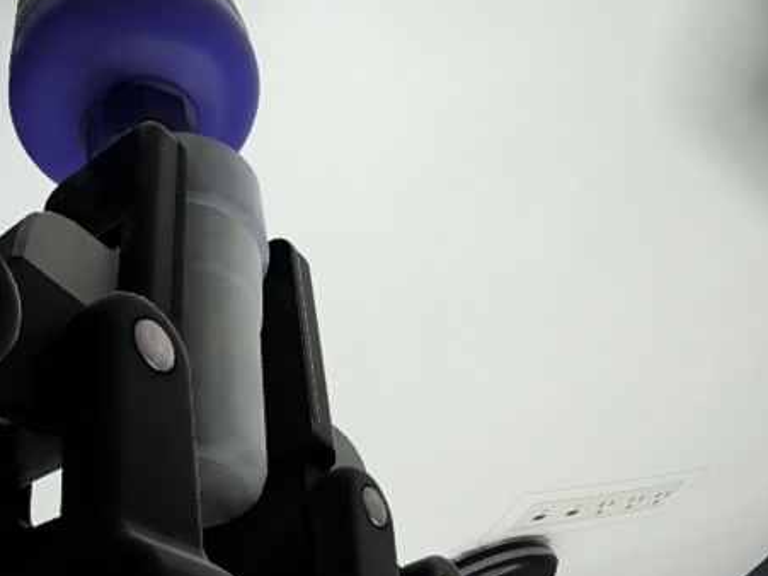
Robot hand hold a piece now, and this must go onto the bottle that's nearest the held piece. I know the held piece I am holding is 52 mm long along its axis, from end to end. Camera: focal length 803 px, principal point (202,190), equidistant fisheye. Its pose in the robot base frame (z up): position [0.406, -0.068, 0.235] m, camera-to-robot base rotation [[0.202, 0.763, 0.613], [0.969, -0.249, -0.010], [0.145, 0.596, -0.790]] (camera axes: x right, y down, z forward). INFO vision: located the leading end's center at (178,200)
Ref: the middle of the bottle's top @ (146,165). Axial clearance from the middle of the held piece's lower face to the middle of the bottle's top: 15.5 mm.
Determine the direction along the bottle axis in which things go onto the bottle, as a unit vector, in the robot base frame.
[0.00, 0.00, -1.00]

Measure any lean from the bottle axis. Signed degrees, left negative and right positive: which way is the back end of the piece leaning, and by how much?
-7°

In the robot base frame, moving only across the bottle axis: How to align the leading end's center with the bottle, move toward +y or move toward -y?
-y

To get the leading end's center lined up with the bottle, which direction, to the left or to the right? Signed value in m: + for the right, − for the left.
-0.004

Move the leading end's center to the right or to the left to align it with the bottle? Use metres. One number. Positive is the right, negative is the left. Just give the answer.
-0.004

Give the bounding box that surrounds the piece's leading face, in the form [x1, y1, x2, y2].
[96, 130, 261, 262]

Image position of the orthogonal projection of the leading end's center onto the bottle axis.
(155,222)

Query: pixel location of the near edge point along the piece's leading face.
(167,130)

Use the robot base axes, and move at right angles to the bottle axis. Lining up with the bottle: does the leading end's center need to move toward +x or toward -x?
+x

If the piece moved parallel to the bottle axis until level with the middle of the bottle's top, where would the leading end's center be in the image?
(167,144)

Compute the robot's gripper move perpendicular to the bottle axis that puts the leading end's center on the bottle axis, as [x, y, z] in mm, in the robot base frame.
[3.1, -4.5, 0.0]

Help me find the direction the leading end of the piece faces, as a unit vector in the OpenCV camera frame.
[-0.02, -0.59, 0.80]

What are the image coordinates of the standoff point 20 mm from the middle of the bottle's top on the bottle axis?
(158,241)

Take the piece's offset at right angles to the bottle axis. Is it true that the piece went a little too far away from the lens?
No

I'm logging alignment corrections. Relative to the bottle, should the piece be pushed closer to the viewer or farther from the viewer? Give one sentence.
It should be pushed farther from the viewer.

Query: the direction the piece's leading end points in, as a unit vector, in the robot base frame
[0.04, 0.12, -0.99]

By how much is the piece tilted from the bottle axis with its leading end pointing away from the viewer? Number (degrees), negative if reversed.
1

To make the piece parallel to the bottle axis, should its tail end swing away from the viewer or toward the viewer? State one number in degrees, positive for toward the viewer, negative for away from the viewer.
-1
